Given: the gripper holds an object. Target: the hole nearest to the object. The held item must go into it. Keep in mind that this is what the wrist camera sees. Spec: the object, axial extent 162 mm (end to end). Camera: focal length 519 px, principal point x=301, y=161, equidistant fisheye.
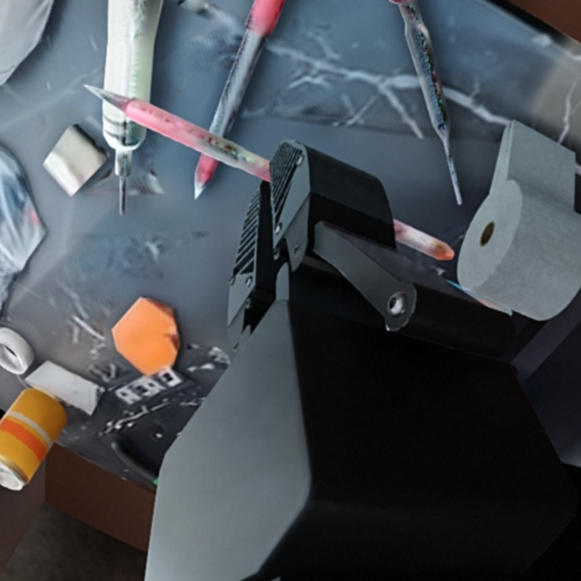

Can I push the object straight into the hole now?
Not yet. Swing the object's rear end 10° farther from the camera, pivoting on its leading end. Shift the object 14.9 mm up in the image and 6.7 mm farther from the camera. Then push it straight in.
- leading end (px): x=451, y=255
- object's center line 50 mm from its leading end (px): x=348, y=209
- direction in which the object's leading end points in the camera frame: [0.89, 0.42, 0.17]
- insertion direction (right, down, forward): [0.91, 0.42, 0.00]
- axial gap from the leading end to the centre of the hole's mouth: 13.5 mm
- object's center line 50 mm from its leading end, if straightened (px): x=344, y=206
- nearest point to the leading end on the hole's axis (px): x=461, y=221
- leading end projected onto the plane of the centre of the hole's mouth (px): x=477, y=267
